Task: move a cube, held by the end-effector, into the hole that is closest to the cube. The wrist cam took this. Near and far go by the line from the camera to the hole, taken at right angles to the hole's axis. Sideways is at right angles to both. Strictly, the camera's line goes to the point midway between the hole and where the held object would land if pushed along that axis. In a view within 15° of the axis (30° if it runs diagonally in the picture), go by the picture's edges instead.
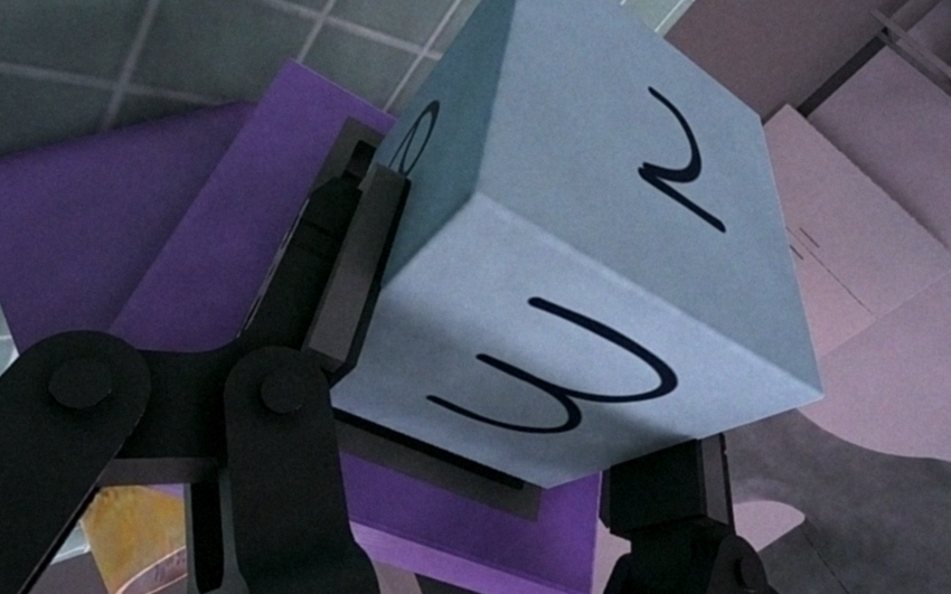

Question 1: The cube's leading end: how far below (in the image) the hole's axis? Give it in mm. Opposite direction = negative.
4.5
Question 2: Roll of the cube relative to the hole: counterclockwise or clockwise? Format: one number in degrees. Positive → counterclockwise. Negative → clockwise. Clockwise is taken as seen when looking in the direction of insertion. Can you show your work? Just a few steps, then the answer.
Across its leading end, its midline runs from (335, 250) to (557, 358)
Matched to the hole, that would run from (337, 248) to (557, 361)
So it's rolled about 1° counterclockwise
Final answer: 1
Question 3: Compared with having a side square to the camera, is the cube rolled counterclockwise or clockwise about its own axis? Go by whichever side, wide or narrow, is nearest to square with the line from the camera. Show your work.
Across its leading end, its midline runs from (335, 250) to (557, 358)
Square to the camera, that would run from (373, 207) to (537, 411)
So it's rolled about 32° counterclockwise
Final answer: counterclockwise
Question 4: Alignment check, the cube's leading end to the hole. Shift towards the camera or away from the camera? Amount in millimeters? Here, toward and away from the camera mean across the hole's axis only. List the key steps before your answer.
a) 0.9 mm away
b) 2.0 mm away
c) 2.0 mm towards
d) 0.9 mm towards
Leading end at (455, 309), hole at (435, 302)
Gap along the axis ≈ 3.7 mm
Pushed straight in, it lands at (448, 314)
Its miss has a component of 2.9 px away from the camera
Scale that way ≈ 3.24 px/mm
Offset = 2.9 / 3.24 = 0.9 mm
Final answer: d
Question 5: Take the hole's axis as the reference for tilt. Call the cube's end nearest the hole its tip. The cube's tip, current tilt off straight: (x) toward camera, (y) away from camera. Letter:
x
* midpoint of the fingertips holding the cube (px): (530, 289)
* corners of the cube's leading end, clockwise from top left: (374, 150), (564, 259), (547, 490), (282, 388)
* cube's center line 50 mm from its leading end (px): (590, 200)
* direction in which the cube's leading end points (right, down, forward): [-0.55, 0.46, 0.70]
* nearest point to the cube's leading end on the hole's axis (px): (441, 297)
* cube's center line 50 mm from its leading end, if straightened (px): (580, 207)
